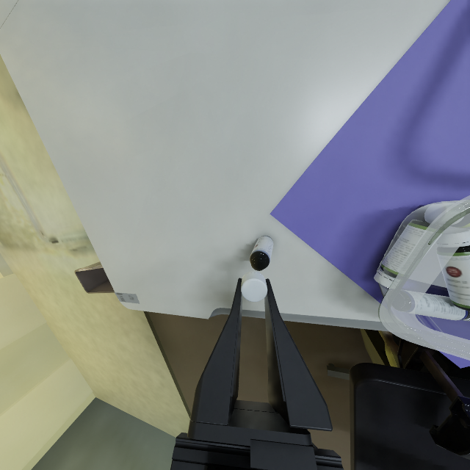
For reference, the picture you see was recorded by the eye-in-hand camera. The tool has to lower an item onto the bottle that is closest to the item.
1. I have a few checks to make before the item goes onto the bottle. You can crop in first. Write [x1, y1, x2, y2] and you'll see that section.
[200, 220, 300, 320]
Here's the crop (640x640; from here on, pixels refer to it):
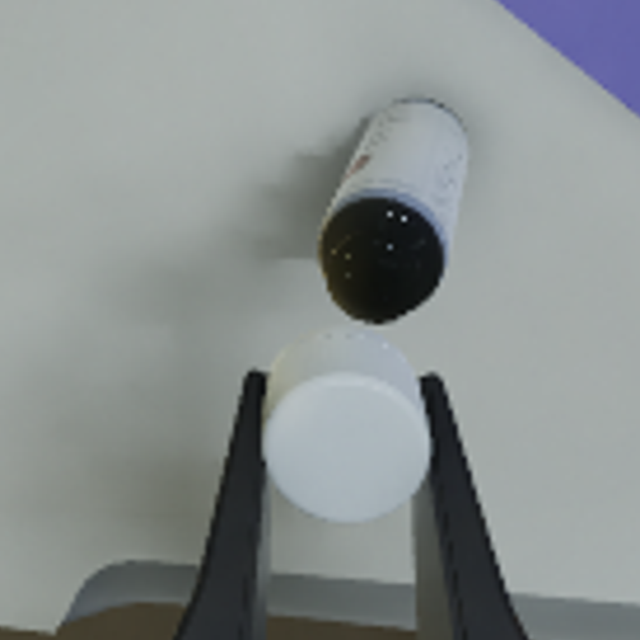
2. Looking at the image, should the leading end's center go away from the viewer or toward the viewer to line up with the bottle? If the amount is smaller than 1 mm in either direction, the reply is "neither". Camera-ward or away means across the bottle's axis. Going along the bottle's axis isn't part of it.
Away
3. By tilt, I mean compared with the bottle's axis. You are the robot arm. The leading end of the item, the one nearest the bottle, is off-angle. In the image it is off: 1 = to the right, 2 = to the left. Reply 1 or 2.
2
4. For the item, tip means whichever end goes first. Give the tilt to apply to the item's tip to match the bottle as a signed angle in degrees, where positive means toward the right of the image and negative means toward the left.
+12°
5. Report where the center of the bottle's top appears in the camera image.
(370, 283)
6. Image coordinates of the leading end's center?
(341, 394)
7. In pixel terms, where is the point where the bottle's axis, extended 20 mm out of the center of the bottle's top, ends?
(349, 347)
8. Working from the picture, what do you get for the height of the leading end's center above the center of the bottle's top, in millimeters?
35.1
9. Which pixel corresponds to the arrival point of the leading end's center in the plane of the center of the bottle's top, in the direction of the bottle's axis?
(380, 272)
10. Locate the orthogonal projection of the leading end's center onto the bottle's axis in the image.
(329, 407)
